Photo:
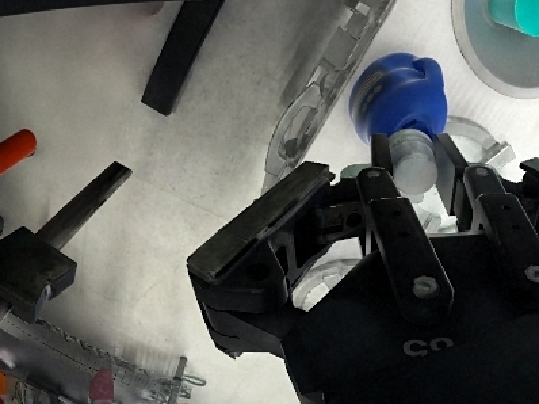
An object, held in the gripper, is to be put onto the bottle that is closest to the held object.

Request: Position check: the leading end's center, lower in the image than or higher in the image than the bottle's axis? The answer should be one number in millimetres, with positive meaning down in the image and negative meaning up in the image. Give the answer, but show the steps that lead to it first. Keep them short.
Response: Leading end at (407, 152), bottle at (418, 139)
Gap along the axis ≈ 31.3 mm
Pushed straight on, it lands at (394, 130)
Its miss has a component of 10.4 px up in the image
Scale that way ≈ 1.71 px/mm
Offset = 10.4 / 1.71 = 6.1 mm
=> -6.1
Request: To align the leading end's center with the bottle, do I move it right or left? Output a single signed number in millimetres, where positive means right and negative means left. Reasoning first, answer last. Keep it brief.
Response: Leading end at (407, 152), bottle at (418, 139)
Gap along the axis ≈ 31.3 mm
Pushed straight on, it lands at (394, 130)
Its miss has a component of 24.5 px left
Scale that way ≈ 1.76 px/mm
Offset = 24.5 / 1.76 = 13.9 mm
=> 13.9
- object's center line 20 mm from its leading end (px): (414, 172)
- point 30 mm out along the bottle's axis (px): (434, 161)
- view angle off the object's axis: 26°
